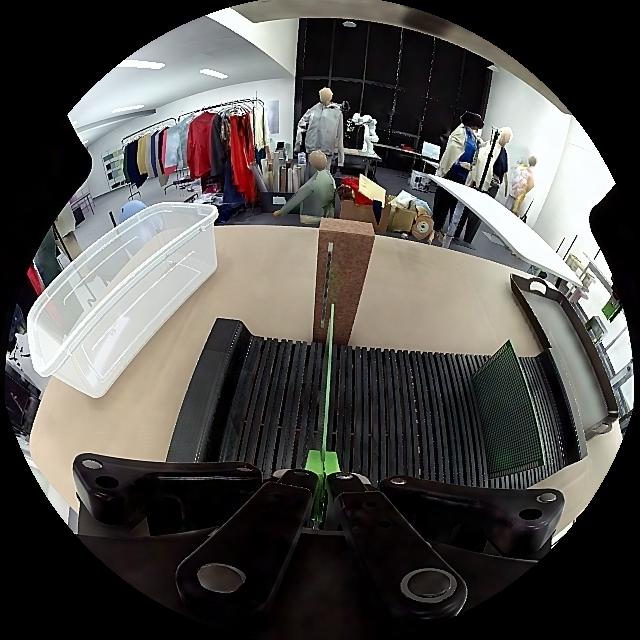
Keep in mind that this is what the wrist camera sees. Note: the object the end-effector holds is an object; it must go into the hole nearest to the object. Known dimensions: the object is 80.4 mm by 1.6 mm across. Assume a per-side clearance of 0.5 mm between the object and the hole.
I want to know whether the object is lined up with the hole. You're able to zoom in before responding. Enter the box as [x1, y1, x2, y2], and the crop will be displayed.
[170, 190, 520, 540]
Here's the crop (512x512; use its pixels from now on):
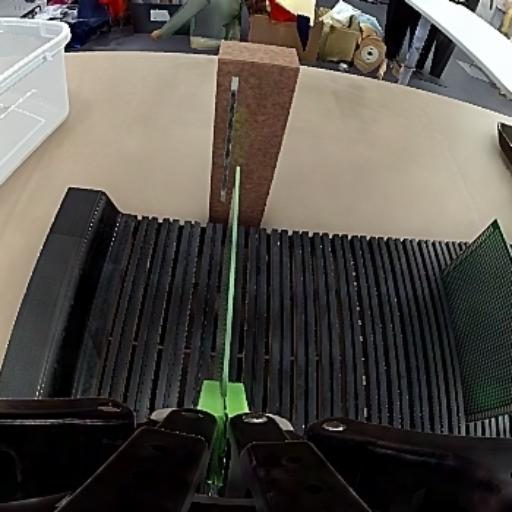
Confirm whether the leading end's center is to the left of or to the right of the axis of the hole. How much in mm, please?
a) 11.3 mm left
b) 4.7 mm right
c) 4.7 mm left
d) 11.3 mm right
b
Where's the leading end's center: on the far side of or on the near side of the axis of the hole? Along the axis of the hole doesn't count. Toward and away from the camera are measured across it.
far side
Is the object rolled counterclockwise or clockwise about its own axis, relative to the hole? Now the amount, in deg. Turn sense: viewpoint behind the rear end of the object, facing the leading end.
0°
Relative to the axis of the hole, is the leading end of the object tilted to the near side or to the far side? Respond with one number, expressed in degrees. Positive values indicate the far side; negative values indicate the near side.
+3
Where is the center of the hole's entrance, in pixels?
(228, 149)
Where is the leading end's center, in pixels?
(230, 218)
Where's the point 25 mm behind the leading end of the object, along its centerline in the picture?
(227, 256)
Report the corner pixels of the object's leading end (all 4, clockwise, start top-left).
(236, 166), (239, 166), (225, 256), (223, 256)
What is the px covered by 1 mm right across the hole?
1.7
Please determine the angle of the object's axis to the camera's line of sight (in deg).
51°
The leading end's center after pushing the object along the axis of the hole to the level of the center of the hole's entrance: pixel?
(233, 176)
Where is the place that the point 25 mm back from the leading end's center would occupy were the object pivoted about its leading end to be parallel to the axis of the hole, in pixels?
(227, 257)
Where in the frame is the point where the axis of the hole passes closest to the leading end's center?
(223, 192)
